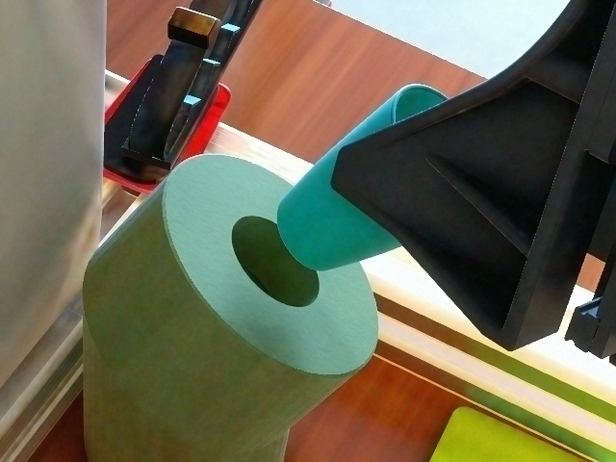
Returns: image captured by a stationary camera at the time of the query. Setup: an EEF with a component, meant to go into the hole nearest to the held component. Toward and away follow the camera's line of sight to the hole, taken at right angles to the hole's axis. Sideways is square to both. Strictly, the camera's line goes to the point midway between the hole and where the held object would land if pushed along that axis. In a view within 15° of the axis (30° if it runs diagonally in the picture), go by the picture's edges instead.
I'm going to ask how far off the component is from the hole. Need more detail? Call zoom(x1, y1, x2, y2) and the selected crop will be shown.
zoom(160, 140, 350, 330)
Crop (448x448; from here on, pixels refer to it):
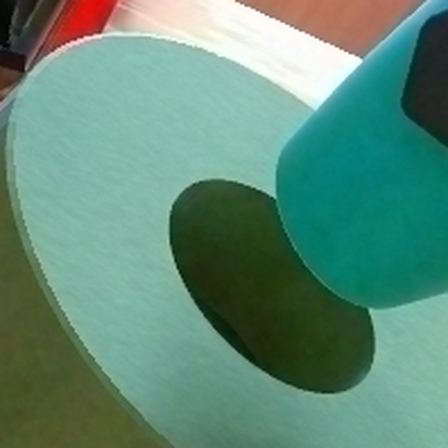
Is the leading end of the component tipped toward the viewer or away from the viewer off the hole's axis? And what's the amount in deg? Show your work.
If it were straight, the component would be seen about 59° from end-on
It's seen about 53° from end-on
Its tail end leans 59 - 53 = 6° toward the viewer, so its leading end points away from the viewer
Answer: Away, 6 degrees
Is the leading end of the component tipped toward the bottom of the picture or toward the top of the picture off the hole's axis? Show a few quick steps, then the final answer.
Leading end at (344, 220)
10 mm back along its center line: (401, 186)
If it were straight, that would be at (396, 172)
The difference has a component of 13.2 px toward the bottom of the picture
At about 8.23 px/mm, that's 13.2 / 8.23 = 1.6 mm
Its tail end leans asin(1.6 / 10) = 9° that way, so its leading end points toward the top of the picture
Answer: Up
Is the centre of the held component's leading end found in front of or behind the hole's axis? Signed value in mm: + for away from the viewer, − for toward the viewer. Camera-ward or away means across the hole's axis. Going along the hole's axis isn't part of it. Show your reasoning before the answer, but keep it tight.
Leading end at (344, 220), hole at (273, 284)
Gap along the axis ≈ 13.7 mm
Pushed straight in, it lands at (276, 284)
Its miss has a component of 2.2 px away from the viewer
Scale that way ≈ 4.33 px/mm
Offset = 2.2 / 4.33 = 0.5 mm
Answer: +0.5
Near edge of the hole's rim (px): (219, 335)
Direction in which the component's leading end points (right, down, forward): [-0.68, 0.42, 0.60]
